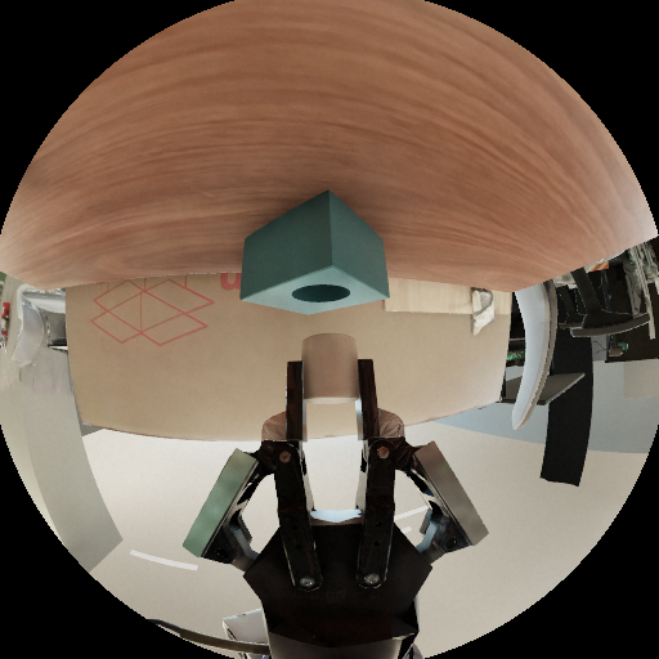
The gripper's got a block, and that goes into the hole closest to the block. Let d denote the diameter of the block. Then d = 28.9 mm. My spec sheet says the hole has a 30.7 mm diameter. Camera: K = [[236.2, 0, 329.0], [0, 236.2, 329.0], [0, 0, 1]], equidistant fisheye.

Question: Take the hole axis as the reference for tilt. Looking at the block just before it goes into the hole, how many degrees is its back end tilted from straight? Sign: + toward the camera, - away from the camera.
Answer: +15.0°
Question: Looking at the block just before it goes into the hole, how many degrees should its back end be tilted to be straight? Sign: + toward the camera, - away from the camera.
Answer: -15.0°
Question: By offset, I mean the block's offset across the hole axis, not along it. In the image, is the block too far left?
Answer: No
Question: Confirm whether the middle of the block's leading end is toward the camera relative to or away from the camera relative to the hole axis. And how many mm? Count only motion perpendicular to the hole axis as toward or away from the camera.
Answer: Hard to tell from this view: probably between 2.0 mm away and 12.0 mm away. I'd look again from closer, or from another side.
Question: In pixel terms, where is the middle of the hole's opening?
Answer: (321, 294)
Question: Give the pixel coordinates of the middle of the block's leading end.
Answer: (329, 343)
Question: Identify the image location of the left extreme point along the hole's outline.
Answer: (291, 295)
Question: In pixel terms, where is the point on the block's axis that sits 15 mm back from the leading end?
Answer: (330, 371)
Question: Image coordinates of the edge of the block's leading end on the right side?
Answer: (357, 342)
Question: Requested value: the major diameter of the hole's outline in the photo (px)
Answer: 59
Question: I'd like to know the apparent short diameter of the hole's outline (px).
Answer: 18
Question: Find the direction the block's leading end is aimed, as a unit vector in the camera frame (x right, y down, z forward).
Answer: [-0.03, -0.92, 0.40]
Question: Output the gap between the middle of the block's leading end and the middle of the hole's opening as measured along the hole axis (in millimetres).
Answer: 25.1
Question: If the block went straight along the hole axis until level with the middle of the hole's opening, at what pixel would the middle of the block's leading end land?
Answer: (327, 296)
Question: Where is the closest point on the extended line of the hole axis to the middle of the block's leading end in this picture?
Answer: (322, 342)
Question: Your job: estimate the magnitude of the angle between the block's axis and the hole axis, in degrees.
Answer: 15.0
